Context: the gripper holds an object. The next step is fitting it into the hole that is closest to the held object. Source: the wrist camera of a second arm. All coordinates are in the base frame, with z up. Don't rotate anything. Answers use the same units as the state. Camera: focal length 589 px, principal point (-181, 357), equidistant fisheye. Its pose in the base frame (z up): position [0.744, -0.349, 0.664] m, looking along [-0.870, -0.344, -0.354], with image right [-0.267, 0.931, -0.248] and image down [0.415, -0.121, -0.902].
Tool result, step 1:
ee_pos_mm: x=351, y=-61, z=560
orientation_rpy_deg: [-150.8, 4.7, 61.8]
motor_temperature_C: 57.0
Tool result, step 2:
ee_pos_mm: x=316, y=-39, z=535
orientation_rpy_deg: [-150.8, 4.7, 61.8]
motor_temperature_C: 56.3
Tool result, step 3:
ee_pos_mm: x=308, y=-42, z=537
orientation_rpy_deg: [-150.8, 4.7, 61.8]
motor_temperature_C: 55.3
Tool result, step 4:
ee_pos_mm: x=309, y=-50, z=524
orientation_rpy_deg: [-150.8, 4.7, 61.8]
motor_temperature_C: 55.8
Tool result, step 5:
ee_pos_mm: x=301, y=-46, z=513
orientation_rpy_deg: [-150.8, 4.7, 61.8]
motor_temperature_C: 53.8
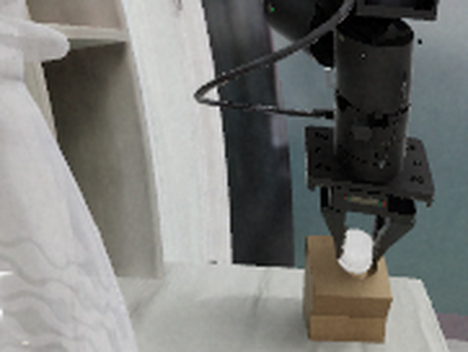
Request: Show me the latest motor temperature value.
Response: 53.8 C

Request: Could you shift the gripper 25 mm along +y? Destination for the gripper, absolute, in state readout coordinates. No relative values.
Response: x=301, y=-21, z=513

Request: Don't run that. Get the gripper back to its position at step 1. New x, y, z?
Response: x=351, y=-61, z=560
